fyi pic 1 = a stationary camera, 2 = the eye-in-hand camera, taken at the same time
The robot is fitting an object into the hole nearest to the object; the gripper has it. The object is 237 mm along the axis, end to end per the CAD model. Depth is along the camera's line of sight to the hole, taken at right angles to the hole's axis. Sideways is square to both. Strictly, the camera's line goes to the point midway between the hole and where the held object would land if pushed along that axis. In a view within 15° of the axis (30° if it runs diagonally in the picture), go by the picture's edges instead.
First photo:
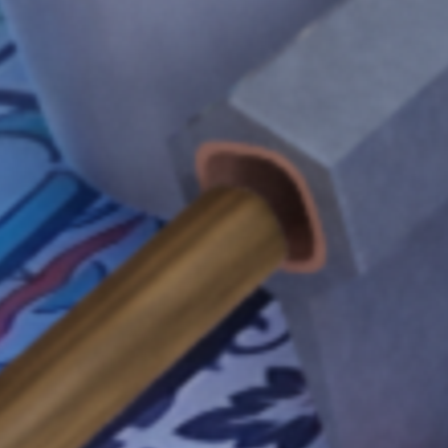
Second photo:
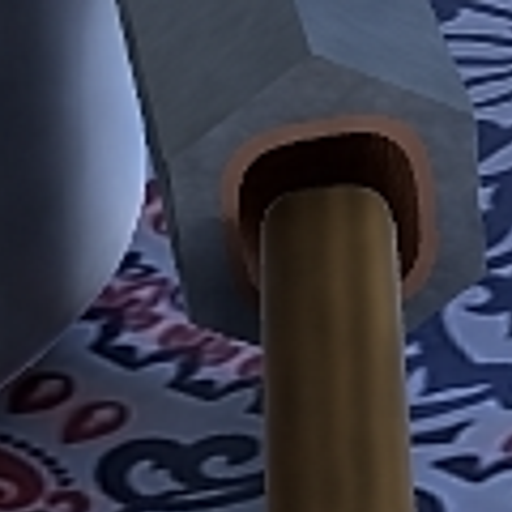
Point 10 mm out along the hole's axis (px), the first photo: [175, 279]
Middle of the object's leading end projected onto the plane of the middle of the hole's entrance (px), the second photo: [327, 231]
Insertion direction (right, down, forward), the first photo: [0.70, -0.54, 0.47]
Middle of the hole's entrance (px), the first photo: [259, 207]
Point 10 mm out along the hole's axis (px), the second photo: [358, 310]
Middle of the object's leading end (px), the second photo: [328, 236]
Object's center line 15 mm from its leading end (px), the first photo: [116, 340]

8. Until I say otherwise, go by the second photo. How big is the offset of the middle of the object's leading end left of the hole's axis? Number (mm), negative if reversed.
0.3

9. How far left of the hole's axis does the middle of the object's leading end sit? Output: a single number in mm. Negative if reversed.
0.3

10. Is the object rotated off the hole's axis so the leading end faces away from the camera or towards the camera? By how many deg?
Towards, 6 degrees

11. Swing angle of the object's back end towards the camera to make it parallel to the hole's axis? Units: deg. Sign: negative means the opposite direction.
6
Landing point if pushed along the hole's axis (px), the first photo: [259, 212]
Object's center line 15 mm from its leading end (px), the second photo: [336, 410]
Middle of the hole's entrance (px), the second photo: [330, 221]

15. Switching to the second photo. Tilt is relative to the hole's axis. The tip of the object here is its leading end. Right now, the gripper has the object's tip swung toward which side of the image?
Right

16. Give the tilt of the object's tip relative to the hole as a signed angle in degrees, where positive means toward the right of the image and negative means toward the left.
+9°
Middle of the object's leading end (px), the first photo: [254, 216]
